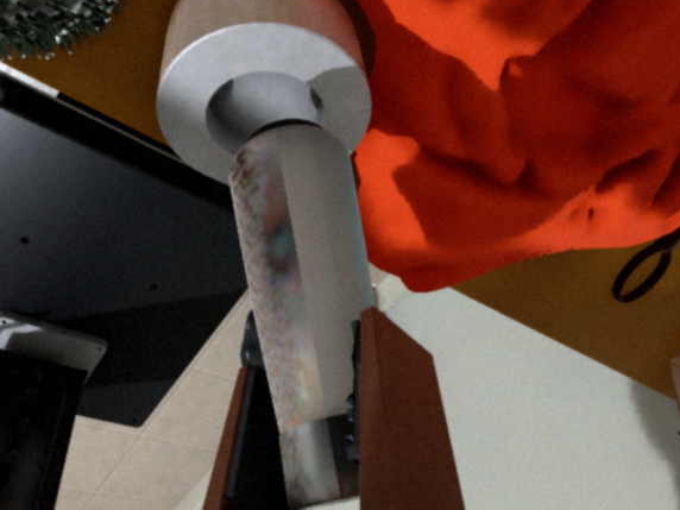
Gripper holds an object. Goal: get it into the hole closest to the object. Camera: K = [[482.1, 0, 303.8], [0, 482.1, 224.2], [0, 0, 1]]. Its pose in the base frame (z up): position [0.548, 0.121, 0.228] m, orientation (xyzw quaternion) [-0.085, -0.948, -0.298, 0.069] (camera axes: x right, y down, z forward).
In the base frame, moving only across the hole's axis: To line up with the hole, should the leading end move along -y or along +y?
+y

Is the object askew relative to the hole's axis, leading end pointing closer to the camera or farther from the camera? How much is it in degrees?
6° closer

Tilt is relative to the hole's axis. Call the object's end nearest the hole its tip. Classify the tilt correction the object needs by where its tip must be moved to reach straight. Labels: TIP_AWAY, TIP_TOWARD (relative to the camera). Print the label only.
TIP_AWAY

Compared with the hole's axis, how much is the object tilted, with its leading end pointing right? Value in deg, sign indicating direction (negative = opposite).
-5

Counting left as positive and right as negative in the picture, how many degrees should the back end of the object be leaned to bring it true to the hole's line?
5°

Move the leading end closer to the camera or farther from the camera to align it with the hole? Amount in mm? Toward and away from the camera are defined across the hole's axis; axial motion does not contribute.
8.1 mm farther

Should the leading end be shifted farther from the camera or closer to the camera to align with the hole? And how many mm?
8.1 mm farther

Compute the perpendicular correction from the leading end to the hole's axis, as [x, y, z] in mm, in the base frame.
[7.5, 6.9, -3.5]

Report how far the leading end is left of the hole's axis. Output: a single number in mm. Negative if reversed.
-7.0

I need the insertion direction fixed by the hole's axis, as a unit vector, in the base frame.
[-0.14, -0.33, -0.93]

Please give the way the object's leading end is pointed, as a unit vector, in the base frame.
[-0.06, -0.43, -0.90]
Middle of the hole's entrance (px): (266, 121)
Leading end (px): (286, 149)
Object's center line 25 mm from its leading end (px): (296, 207)
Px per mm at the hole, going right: 2.5
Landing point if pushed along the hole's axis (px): (283, 104)
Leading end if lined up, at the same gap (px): (267, 165)
